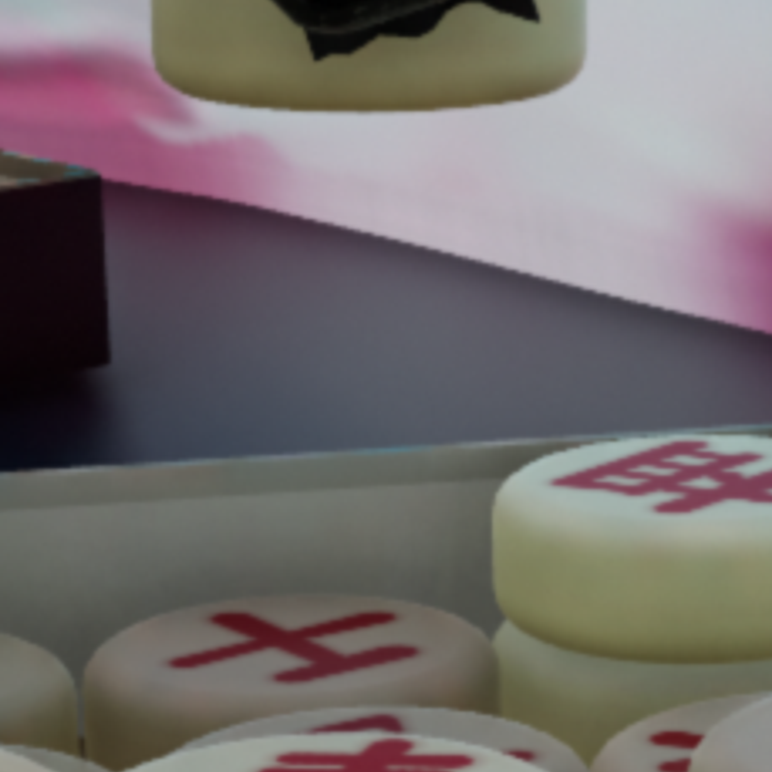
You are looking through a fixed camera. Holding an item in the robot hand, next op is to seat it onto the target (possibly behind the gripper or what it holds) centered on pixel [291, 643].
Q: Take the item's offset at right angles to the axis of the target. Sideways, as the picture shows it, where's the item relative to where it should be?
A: Too far right
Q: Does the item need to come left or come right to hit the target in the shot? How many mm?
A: Left, 6.2 mm
